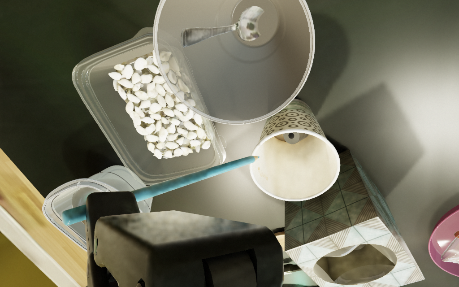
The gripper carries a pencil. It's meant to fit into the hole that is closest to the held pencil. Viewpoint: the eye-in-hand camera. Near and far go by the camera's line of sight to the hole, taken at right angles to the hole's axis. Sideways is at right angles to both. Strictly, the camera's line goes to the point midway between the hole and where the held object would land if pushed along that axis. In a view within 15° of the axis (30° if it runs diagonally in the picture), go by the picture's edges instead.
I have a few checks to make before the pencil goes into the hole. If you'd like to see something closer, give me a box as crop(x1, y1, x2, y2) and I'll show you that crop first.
crop(230, 100, 330, 200)
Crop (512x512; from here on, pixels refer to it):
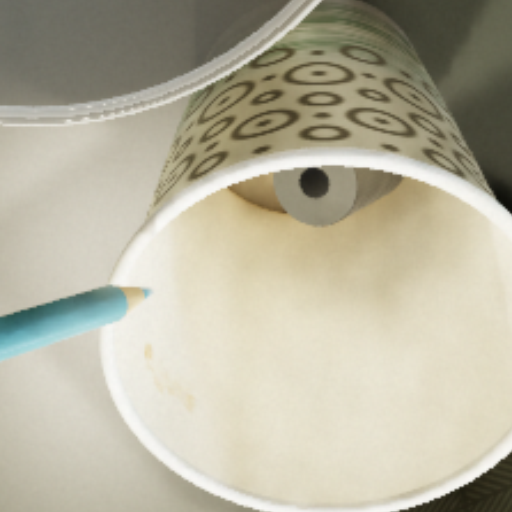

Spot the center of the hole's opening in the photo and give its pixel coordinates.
(314, 182)

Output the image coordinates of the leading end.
(151, 291)

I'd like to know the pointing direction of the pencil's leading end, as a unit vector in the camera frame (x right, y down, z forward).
[0.59, -0.12, 0.80]

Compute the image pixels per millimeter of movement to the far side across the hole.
3.9

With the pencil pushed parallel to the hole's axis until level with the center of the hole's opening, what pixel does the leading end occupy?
(321, 202)

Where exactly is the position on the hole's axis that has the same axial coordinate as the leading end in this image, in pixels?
(142, 266)

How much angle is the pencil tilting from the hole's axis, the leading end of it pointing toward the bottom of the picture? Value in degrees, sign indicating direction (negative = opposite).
5

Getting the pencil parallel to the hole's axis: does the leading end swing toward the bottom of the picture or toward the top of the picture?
up

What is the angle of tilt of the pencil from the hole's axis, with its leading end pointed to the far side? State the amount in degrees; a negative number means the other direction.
4

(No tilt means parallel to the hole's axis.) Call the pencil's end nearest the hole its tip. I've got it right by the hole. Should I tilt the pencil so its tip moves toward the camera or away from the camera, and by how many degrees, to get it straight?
Tip toward the camera, 4°

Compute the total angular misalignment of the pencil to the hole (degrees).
6°
